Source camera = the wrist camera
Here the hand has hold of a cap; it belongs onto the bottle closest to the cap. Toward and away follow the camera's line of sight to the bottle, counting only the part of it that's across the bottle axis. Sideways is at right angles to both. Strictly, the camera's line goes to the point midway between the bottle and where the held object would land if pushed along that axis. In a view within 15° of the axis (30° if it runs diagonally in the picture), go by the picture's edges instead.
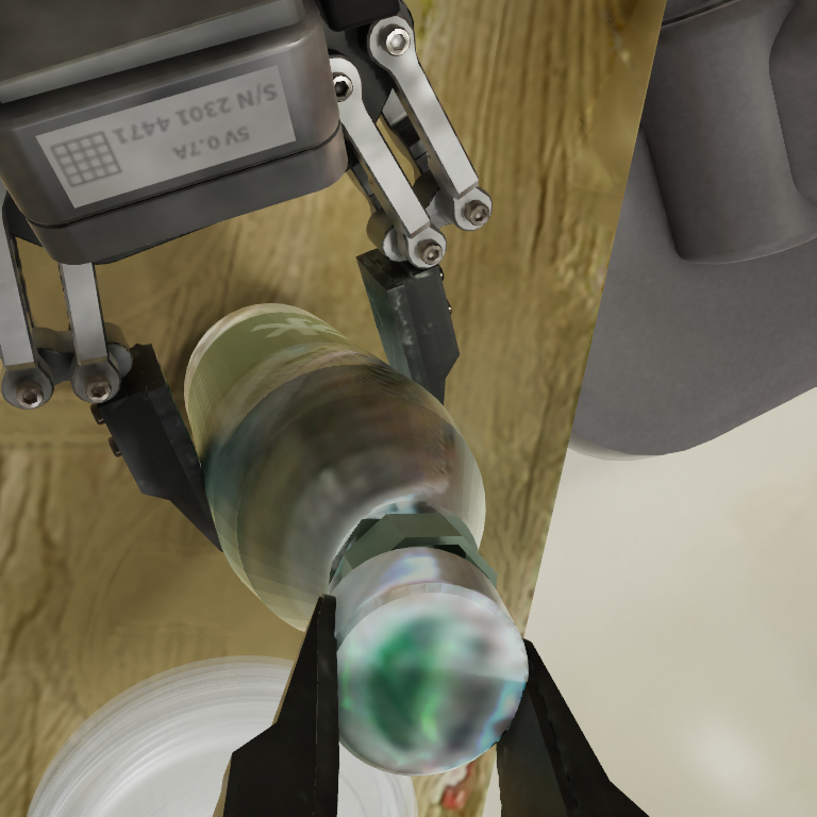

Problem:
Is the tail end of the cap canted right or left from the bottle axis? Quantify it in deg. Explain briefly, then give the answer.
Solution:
Leading end at [412, 636]
10 mm back along its center line: [422, 670]
If it were straight, that would be at [432, 668]
The difference has a component of 9.1 px left
At about 6.95 px/mm, that's 9.1 / 6.95 = 1.3 mm
Its tail end leans asin(1.3 / 10) = 7° that way, so its leading end points right
Final answer: 7° left
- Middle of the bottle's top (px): [427, 605]
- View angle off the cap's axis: 30°
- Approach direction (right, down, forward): [-0.29, -0.24, 0.93]
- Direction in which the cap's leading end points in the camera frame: [-0.15, -0.25, 0.96]
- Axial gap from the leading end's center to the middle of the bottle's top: 5.5 mm
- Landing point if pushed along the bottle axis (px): [402, 620]
